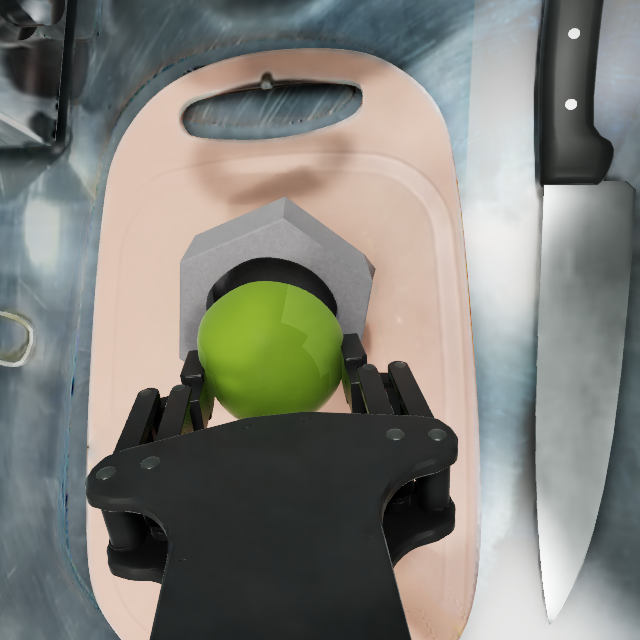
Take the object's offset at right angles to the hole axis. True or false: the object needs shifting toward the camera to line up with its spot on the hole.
False
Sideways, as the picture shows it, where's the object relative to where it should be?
Too far right
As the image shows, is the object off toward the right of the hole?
Yes
